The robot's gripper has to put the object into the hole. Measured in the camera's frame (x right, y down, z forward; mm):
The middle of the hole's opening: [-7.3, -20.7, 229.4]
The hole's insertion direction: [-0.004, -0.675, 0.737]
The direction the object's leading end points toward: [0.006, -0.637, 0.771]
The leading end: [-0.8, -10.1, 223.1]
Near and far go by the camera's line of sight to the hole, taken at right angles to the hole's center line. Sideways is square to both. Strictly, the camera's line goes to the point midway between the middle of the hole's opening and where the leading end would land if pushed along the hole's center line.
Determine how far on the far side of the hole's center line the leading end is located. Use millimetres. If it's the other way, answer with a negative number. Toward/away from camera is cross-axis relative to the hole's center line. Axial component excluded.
+3.4
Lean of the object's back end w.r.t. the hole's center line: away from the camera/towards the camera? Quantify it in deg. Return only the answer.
towards, 3 degrees
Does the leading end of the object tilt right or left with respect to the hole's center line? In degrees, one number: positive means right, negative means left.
+1
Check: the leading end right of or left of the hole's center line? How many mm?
right, 6.6 mm
